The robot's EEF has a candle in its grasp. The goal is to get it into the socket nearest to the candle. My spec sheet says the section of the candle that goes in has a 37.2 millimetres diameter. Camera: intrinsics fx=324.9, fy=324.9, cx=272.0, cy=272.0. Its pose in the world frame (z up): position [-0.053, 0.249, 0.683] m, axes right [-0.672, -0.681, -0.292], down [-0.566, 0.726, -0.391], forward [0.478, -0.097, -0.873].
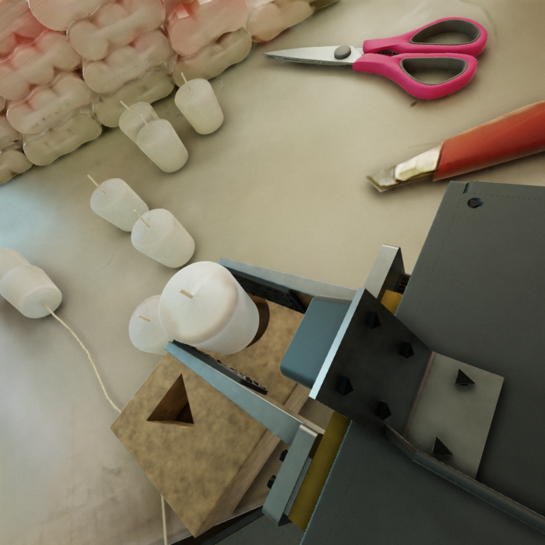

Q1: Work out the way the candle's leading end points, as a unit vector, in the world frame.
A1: [-0.02, 0.01, -1.00]
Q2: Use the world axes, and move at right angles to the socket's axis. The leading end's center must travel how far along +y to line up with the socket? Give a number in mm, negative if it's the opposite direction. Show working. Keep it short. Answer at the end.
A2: Move right ≈ -3.4 mm, along [-0.70, -0.71, 0.00]
Move down in the image ≈ -9.1 mm, along [-0.71, 0.70, 0.00]
y: -3.4 × -0.71 + -9.1 × 0.7 = -4.0 mm
Final answer: -4.0
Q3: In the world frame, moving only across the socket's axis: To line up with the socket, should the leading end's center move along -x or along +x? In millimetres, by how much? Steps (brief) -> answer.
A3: Move right ≈ -3.4 mm, along [-0.70, -0.71, 0.00]
Move down in the image ≈ -9.1 mm, along [-0.71, 0.70, 0.00]
x: -3.4 × -0.7 + -9.1 × -0.71 = 8.8 mm
Final answer: +x, 8.8 mm
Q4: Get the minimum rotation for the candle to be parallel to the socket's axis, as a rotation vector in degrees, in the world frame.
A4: [-1, -1, 0]
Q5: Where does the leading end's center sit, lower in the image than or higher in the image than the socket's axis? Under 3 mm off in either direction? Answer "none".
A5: Lower
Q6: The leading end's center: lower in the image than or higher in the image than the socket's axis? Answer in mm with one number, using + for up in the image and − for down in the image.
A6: -9.1
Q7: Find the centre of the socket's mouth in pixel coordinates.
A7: (239, 317)
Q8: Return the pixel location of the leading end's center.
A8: (230, 323)
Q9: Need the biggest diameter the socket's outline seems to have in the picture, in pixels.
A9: 64 px
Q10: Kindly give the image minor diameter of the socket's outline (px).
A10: 55 px
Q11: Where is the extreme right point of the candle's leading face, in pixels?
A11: (260, 321)
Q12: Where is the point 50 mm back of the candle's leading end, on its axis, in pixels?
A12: (181, 289)
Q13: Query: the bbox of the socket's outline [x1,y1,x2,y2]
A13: [211, 288, 269, 348]
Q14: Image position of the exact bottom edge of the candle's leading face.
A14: (229, 354)
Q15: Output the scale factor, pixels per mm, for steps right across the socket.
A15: 1.5
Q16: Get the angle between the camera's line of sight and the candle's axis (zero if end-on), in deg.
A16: 29°
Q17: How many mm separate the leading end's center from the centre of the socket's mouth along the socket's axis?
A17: 19.7 mm
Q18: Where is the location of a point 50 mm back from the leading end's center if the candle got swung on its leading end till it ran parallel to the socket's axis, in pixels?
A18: (181, 292)
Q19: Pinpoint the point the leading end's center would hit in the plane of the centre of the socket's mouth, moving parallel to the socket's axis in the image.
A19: (244, 331)
